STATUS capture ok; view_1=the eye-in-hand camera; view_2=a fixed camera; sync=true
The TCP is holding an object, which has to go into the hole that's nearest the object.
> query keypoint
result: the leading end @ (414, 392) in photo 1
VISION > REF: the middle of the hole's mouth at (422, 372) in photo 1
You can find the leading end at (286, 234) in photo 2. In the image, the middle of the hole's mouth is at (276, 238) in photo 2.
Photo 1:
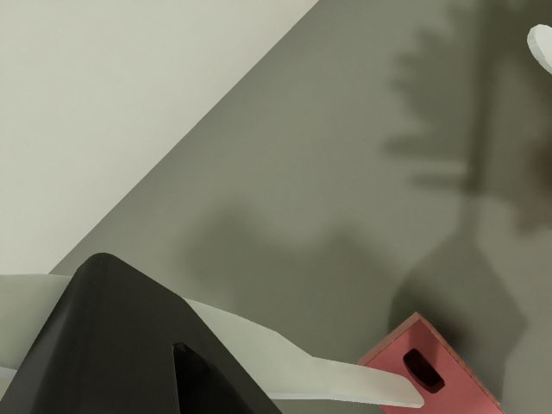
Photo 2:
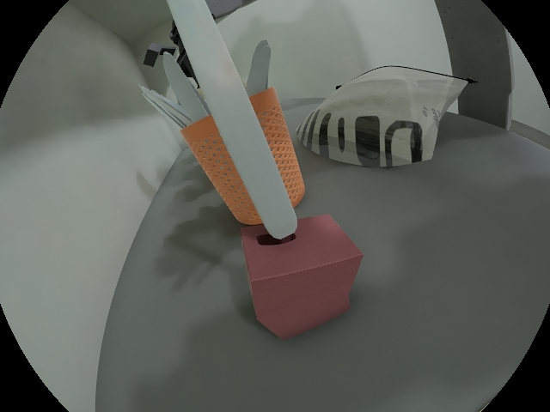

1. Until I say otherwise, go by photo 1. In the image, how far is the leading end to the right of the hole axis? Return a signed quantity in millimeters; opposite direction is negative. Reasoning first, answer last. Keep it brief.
Leading end at (414, 392), hole at (422, 372)
Gap along the axis ≈ 6.2 mm
Pushed straight in, it lands at (413, 387)
Its miss has a component of 9.3 px to the left
Scale that way ≈ 2.97 px/mm
Offset = 9.3 / 2.97 = 3.1 mm
=> -3.1
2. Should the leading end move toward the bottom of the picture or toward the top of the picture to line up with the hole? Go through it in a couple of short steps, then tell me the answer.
Leading end at (414, 392), hole at (422, 372)
Gap along the axis ≈ 6.2 mm
Pushed straight in, it lands at (413, 387)
Its miss has a component of 15.9 px toward the bottom of the picture
Scale that way ≈ 2.95 px/mm
Offset = 15.9 / 2.95 = 5.4 mm
=> up
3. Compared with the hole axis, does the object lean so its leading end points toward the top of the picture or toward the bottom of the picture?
down
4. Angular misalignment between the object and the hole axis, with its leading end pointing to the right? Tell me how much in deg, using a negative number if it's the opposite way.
13
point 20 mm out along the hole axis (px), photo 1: (425, 385)
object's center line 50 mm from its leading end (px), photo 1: (373, 385)
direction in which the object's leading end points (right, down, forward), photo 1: [0.43, 0.33, 0.84]
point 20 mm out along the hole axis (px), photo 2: (276, 194)
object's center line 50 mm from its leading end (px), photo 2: (228, 100)
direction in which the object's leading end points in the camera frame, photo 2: [0.33, 0.77, 0.55]
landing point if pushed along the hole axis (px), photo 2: (285, 246)
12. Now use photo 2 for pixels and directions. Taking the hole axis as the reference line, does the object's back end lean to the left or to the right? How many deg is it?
left, 19 degrees
